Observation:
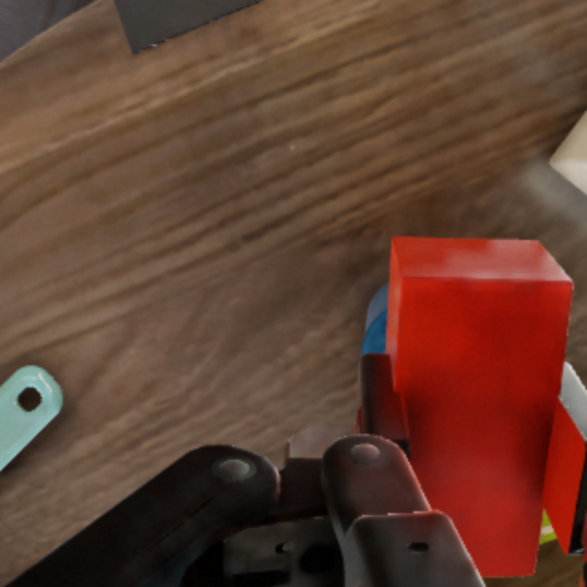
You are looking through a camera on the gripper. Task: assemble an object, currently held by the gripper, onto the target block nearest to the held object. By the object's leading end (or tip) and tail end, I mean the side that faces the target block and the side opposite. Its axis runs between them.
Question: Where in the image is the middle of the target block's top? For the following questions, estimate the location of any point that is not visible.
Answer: (414, 354)

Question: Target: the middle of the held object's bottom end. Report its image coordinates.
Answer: (454, 377)

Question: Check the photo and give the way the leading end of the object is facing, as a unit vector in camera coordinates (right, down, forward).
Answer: [-0.07, -0.20, 0.98]

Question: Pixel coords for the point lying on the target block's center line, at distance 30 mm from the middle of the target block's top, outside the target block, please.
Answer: (417, 380)

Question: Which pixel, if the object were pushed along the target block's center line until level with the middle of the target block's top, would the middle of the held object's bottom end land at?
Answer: (438, 324)

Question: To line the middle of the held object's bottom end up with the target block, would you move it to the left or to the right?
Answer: left

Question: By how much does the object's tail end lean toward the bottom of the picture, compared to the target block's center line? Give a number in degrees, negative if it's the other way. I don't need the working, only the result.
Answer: 9

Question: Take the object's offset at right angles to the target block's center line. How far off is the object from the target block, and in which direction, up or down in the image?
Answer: 8.4 mm up

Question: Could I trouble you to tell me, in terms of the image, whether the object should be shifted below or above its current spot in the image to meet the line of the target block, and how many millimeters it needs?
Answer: Below, 8.4 mm

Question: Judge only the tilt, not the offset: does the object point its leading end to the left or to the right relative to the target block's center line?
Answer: left

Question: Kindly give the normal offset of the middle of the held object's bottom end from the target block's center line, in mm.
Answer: 10.6
